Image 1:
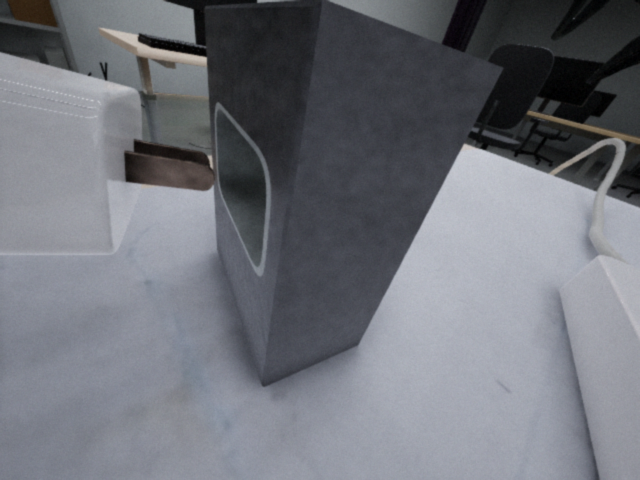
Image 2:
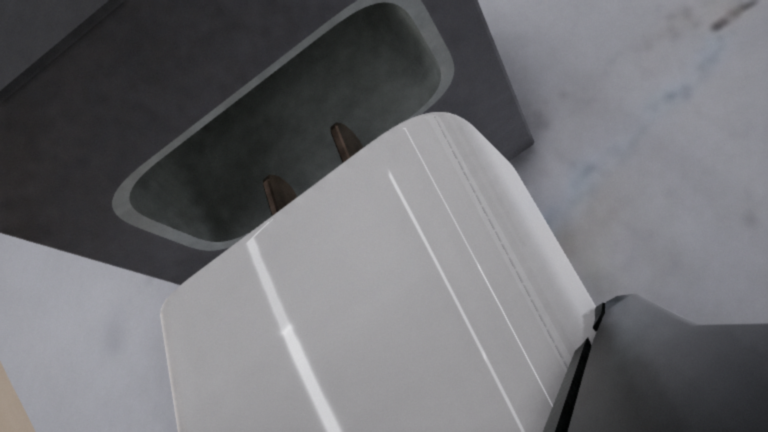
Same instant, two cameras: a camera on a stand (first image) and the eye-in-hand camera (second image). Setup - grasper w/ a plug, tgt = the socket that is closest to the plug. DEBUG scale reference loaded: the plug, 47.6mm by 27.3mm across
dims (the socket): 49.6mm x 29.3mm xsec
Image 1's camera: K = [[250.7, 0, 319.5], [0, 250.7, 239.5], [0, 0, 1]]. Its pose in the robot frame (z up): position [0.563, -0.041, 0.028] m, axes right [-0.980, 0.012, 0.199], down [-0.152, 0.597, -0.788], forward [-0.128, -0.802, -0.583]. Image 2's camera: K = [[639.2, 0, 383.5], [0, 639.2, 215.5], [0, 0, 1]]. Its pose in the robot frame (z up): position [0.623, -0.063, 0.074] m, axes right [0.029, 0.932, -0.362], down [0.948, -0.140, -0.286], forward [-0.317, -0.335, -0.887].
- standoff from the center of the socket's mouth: 6.2 mm
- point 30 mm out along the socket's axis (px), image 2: (384, 298)
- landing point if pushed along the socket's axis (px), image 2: (291, 123)
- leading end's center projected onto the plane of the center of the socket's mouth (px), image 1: (236, 171)
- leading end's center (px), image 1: (212, 171)
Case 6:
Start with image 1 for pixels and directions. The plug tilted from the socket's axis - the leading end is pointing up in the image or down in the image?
down
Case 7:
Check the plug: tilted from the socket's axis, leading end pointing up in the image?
no
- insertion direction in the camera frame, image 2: [-0.46, -0.77, 0.44]
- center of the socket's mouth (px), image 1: (235, 181)
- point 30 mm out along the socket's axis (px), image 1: (97, 185)
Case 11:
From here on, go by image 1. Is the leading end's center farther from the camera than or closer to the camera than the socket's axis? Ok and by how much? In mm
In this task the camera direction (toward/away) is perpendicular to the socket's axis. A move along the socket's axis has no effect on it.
2.9 mm closer
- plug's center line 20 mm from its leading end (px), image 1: (112, 156)
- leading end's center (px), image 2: (308, 153)
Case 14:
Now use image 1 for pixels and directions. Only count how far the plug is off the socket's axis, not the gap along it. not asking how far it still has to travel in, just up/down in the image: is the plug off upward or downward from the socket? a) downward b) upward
b
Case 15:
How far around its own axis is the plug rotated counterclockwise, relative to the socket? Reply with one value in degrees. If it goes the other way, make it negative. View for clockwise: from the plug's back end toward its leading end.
8
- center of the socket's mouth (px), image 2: (295, 138)
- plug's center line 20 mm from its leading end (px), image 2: (348, 265)
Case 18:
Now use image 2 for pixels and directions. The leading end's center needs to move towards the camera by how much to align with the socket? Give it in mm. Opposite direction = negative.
-3.9
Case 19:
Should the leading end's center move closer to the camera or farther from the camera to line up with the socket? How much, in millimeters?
3.9 mm farther
